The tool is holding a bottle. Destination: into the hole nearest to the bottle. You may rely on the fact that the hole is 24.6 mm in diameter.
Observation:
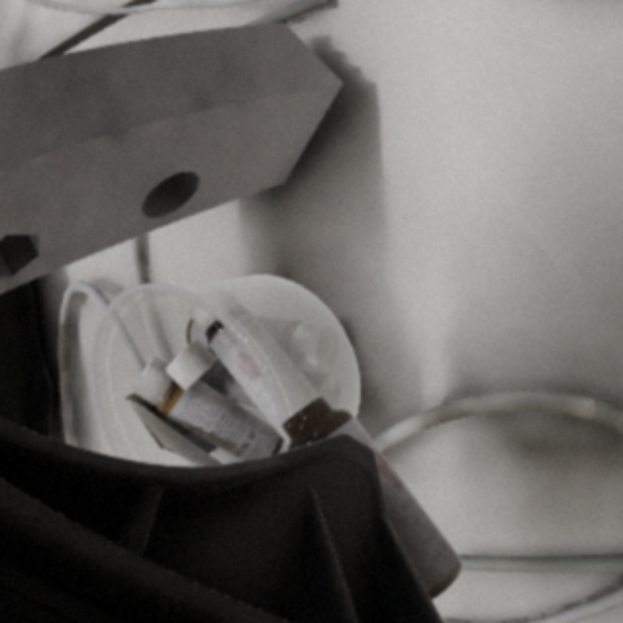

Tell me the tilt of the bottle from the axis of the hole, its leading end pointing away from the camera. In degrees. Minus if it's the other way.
2
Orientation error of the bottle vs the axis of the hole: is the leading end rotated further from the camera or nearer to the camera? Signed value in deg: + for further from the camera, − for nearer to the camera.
2
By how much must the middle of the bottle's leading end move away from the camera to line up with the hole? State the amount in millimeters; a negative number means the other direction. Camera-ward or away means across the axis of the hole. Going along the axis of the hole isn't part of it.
11
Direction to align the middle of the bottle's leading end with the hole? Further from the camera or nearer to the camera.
Further
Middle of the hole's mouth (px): (171, 195)
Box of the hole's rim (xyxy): [142, 171, 199, 217]
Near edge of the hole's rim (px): (162, 181)
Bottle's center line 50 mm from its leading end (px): (397, 538)
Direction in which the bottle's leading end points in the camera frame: [-0.59, -0.79, 0.20]
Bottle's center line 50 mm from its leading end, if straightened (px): (395, 538)
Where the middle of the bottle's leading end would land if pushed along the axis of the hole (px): (150, 191)
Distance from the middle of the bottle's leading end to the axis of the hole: 12 mm
